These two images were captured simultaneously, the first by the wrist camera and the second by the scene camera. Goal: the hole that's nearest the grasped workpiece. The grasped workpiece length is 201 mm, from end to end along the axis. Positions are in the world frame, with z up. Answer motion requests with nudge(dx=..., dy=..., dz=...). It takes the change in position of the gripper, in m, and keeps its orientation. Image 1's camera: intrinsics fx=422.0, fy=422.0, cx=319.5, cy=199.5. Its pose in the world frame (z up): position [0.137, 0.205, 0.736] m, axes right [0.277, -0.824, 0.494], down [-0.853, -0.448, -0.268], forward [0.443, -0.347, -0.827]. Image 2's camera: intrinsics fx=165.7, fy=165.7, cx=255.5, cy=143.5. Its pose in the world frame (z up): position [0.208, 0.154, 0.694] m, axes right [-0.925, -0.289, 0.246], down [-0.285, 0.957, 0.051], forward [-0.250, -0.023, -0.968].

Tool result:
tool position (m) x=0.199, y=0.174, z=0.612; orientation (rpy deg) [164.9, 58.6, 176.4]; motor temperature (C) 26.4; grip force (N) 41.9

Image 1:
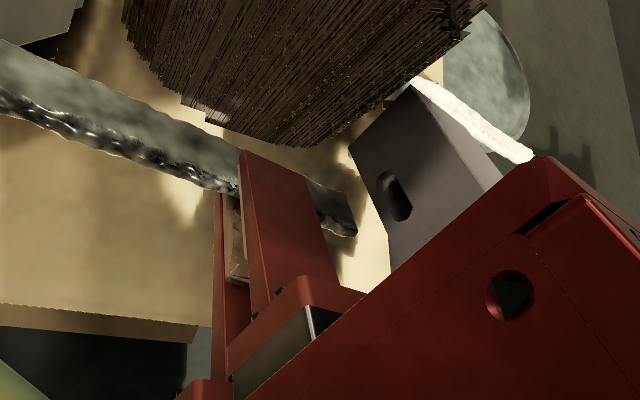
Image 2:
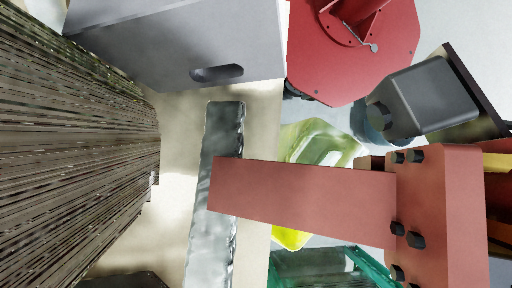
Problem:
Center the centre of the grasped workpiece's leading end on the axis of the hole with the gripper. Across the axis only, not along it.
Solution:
nudge(dx=0.007, dy=-0.003, dz=0.018)
